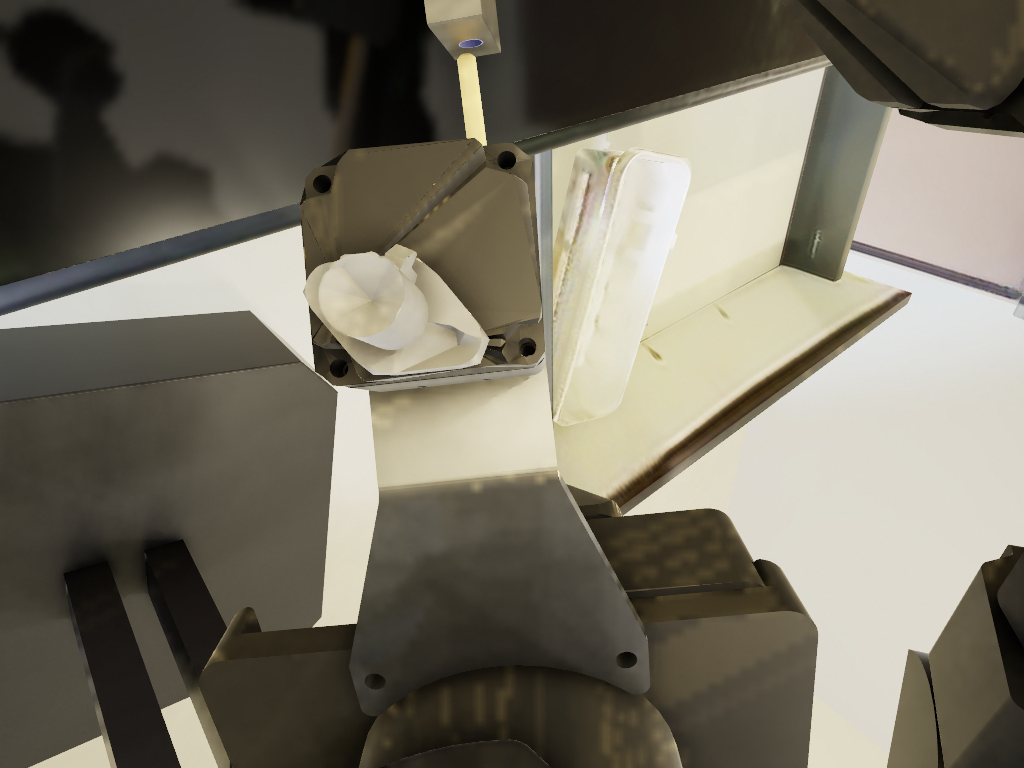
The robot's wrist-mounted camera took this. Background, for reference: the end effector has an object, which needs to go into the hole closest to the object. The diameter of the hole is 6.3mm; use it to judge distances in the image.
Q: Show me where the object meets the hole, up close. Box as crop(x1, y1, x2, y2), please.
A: crop(390, 0, 520, 130)
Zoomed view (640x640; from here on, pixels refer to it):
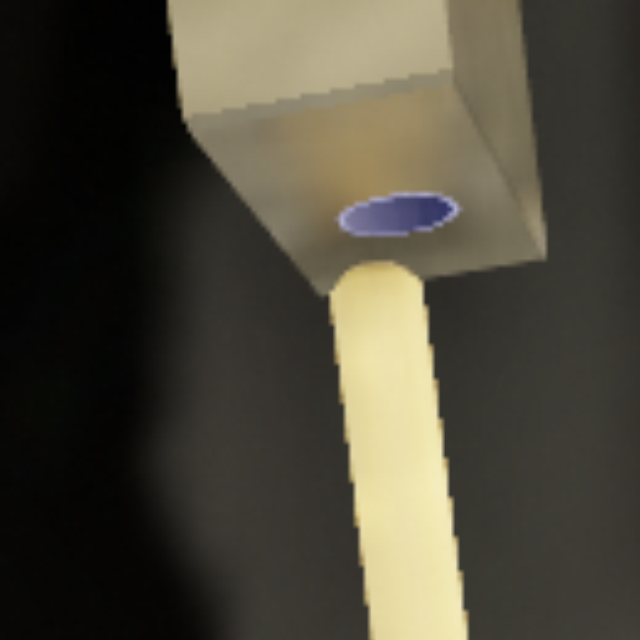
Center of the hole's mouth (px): (398, 215)
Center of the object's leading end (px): (373, 271)
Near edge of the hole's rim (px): (396, 196)
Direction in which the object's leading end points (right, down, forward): [-0.12, -0.97, -0.20]
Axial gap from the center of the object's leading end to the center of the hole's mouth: 1.9 mm
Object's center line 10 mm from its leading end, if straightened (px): (396, 452)
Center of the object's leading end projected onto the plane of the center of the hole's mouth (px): (369, 237)
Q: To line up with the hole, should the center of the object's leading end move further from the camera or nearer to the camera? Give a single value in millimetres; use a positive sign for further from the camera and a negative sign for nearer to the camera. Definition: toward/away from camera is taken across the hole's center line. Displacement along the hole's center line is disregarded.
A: -3.3
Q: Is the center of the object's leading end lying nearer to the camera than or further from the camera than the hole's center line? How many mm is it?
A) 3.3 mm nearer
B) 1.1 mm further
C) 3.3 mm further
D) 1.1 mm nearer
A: C
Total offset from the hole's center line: 3.8 mm
